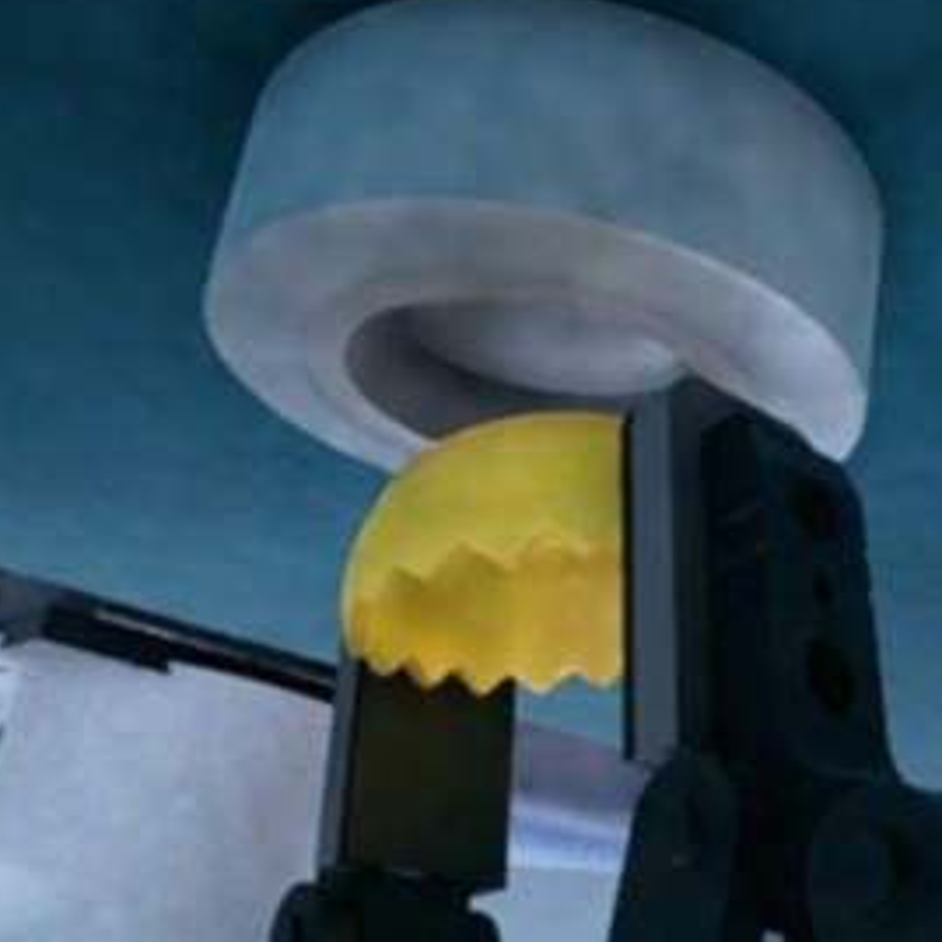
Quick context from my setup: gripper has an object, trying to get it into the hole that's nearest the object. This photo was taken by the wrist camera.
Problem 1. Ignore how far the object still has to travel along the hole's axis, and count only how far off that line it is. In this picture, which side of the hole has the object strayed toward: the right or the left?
It has strayed toward the right.
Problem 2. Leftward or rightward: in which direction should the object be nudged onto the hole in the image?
Leftward
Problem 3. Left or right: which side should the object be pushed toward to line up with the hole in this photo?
left
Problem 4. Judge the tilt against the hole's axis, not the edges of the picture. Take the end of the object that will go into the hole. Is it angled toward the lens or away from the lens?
Away from the lens
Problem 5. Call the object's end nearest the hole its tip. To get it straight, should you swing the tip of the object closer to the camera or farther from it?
closer
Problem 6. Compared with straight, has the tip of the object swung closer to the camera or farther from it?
farther
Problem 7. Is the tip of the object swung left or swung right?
It's swung left.
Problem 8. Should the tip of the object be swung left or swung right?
It should be swung right.
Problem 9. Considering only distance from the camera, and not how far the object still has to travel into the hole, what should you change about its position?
Move it farther from the camera
